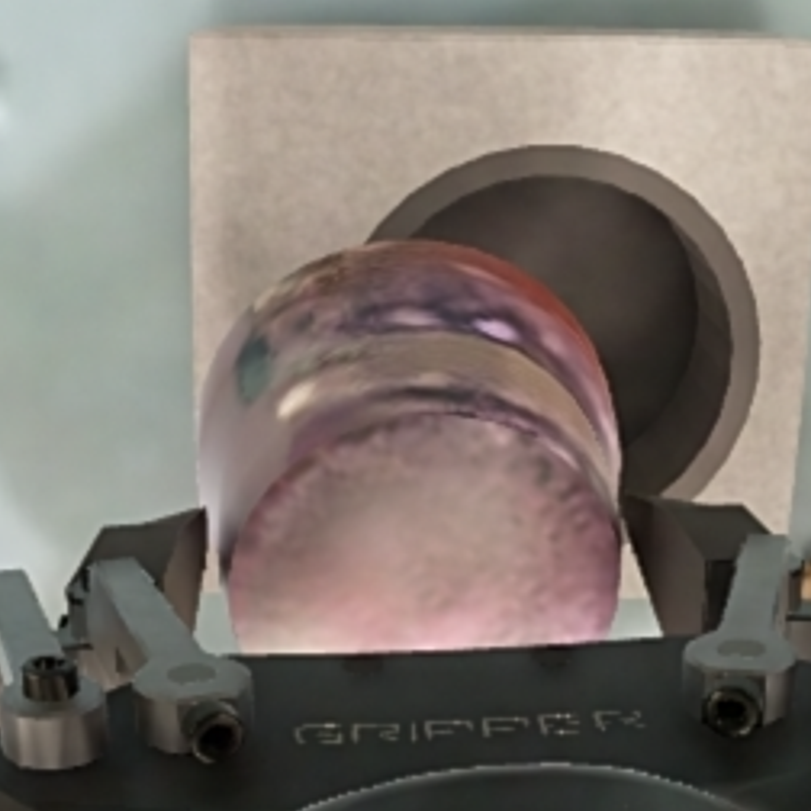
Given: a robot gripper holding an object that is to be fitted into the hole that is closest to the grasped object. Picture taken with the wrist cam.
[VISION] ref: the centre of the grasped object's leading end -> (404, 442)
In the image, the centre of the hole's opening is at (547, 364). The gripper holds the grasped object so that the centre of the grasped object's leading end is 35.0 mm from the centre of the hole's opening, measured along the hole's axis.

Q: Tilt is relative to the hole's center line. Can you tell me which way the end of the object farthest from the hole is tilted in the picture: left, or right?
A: Right
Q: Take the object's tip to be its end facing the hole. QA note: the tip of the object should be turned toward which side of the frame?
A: Right
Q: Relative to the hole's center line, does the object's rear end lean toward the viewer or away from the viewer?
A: away
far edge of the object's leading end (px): (439, 617)
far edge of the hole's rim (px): (574, 535)
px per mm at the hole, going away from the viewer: 4.3
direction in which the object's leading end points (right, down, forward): [0.01, -0.20, 0.98]
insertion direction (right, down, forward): [0.06, -0.14, 0.99]
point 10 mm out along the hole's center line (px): (552, 377)
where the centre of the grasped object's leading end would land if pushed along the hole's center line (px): (404, 388)
